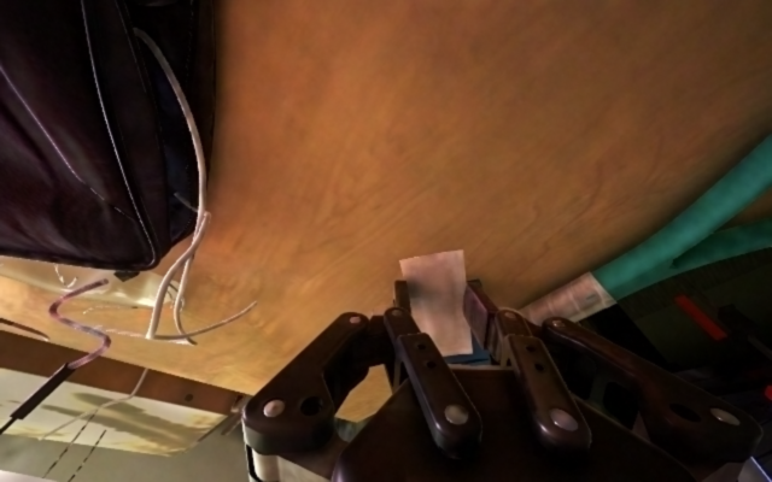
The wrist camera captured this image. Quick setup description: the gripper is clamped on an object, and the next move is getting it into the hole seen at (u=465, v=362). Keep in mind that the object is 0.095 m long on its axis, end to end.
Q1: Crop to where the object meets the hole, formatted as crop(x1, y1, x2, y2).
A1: crop(370, 210, 540, 380)
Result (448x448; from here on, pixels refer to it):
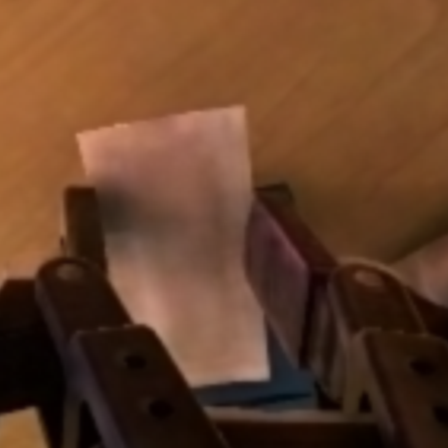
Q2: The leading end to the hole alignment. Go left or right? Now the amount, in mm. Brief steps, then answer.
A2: Leading end at (205, 385), hole at (250, 403)
Gap along the axis ≈ 14.2 mm
Pushed straight in, it lands at (212, 408)
Its miss has a component of 38.8 px left
Scale that way ≈ 3.45 px/mm
Offset = 38.8 / 3.45 = 11.2 mm
So: right, 11.2 mm
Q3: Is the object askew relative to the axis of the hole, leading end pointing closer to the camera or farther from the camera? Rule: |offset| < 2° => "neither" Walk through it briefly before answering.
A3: If it were straight, the object would be seen about 27° from end-on
It's seen about 33° from end-on
Its back end leans 33 - 27 = 6° farther from the camera, so its leading end points closer to the camera
So: closer
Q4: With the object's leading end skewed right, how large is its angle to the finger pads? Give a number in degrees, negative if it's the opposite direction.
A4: +14
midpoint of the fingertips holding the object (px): (168, 223)
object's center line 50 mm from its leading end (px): (184, 265)
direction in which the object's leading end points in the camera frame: [0.22, 0.82, 0.53]
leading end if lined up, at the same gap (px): (245, 379)
